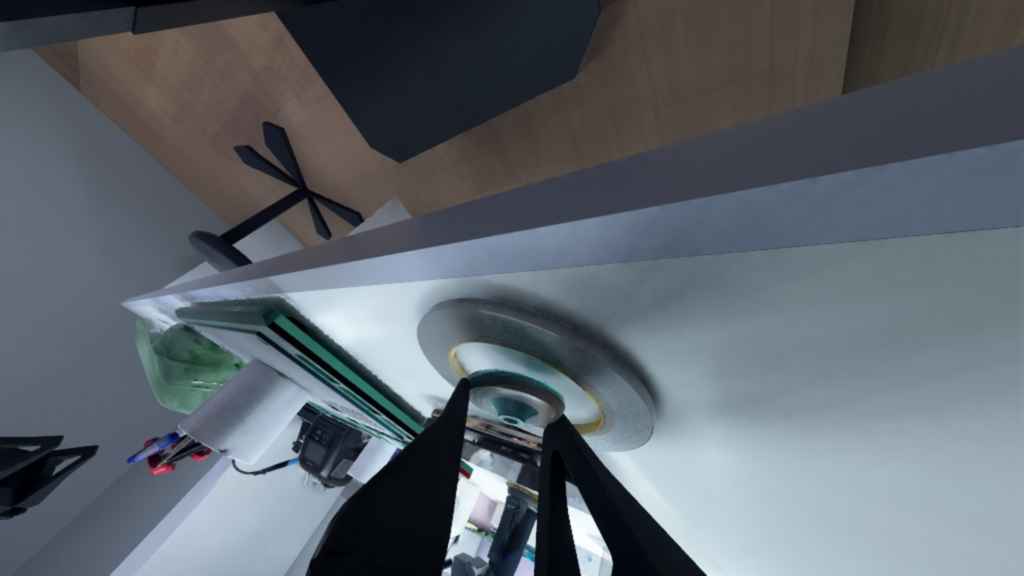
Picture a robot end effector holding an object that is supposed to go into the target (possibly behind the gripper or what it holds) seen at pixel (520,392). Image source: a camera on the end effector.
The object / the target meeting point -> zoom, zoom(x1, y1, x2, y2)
zoom(350, 180, 680, 510)
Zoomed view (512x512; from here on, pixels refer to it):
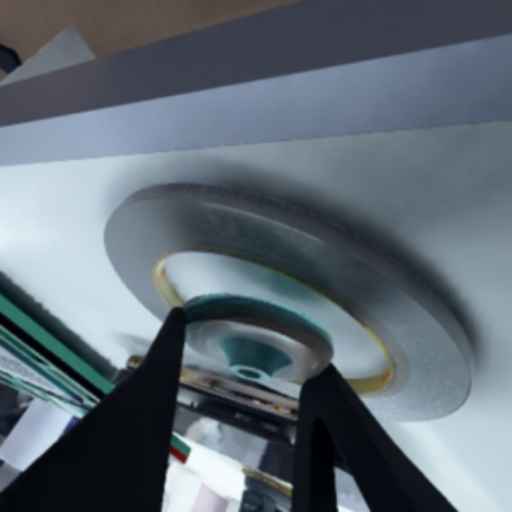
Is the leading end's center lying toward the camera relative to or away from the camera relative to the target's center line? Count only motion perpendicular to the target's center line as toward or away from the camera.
Toward
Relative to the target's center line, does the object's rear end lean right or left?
Right
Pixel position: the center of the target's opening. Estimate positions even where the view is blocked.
(264, 330)
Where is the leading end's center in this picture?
(257, 323)
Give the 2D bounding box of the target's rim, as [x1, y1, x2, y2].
[155, 252, 389, 394]
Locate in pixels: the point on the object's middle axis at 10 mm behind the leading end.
(249, 359)
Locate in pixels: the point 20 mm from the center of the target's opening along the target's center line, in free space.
(237, 391)
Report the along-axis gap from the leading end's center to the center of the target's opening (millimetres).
5.9
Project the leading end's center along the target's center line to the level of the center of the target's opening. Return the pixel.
(265, 305)
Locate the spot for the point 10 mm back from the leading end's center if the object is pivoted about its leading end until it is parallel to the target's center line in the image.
(242, 356)
